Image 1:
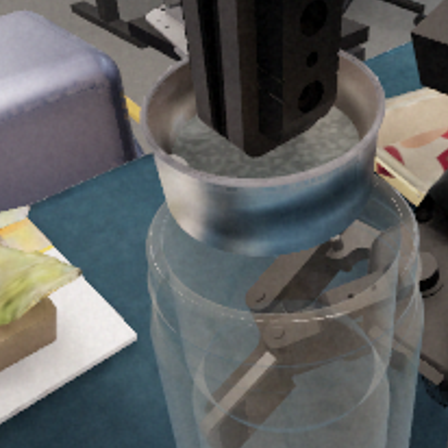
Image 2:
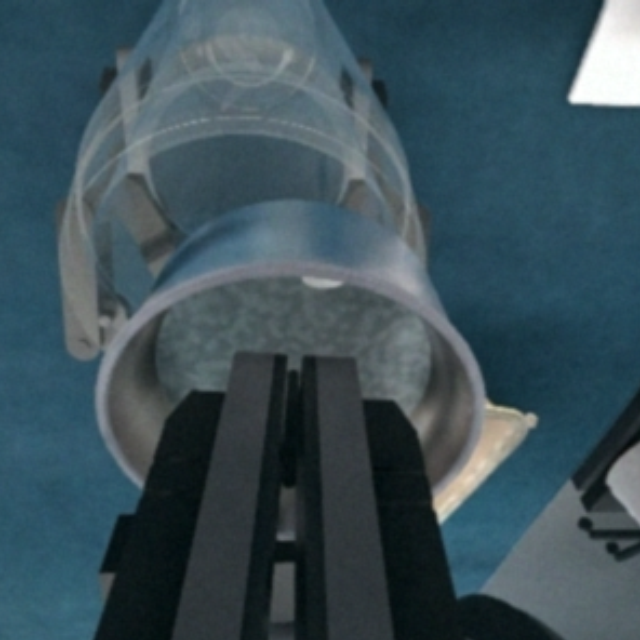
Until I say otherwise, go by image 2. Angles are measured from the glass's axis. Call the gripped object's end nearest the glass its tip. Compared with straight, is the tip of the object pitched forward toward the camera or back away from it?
The tip is pitched back away from the camera.
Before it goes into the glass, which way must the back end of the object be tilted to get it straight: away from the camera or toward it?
The back end must be tilted 6° away from the camera.
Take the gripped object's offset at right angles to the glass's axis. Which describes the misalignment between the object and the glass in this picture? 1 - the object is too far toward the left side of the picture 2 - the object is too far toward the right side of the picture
2
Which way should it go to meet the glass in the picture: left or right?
Left
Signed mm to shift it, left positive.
7.2 mm
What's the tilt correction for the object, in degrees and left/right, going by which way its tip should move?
5° left
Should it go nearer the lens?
Yes
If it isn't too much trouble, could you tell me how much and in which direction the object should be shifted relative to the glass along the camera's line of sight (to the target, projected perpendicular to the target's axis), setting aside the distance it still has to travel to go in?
3.4 mm toward the camera
